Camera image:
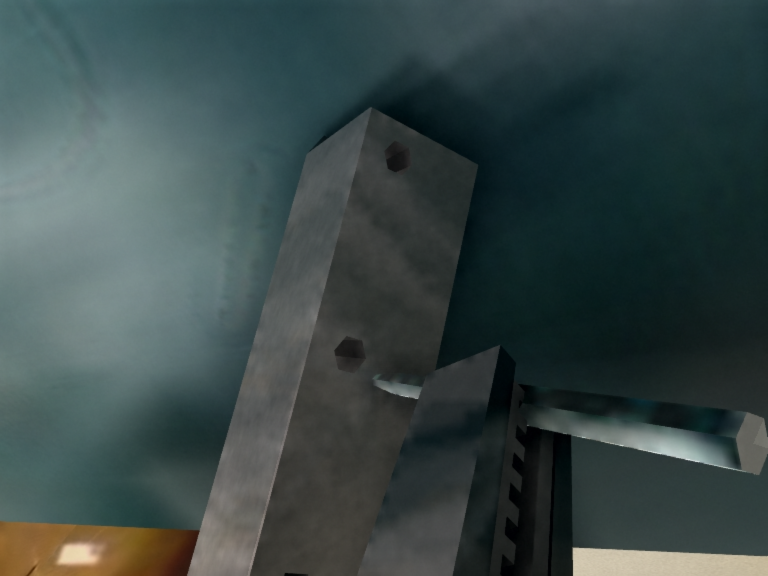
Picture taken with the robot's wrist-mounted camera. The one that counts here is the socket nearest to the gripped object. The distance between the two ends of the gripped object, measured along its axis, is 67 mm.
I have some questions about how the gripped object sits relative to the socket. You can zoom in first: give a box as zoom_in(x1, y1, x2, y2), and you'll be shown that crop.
zoom_in(310, 300, 450, 440)
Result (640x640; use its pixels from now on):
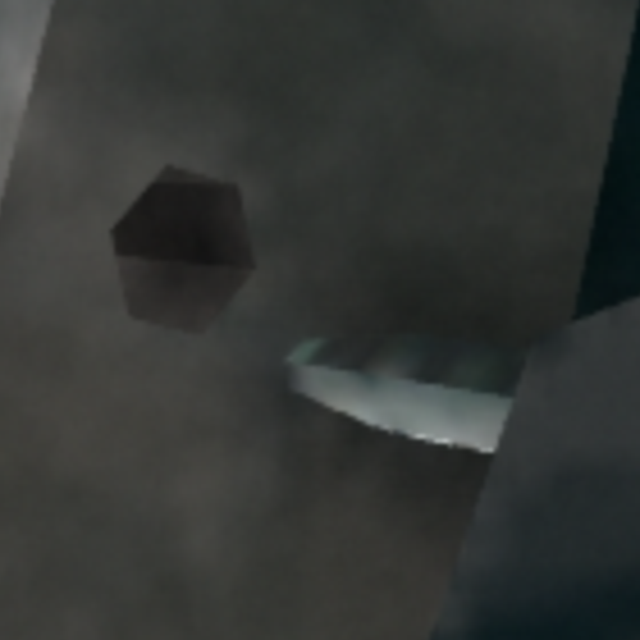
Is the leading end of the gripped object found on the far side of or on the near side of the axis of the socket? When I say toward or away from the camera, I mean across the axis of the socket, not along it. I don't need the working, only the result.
far side
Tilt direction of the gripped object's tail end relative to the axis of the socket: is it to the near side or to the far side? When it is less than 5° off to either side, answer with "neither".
neither
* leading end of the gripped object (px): [308, 368]
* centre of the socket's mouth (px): [184, 250]
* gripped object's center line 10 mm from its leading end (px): [434, 388]
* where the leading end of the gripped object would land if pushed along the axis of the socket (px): [289, 365]
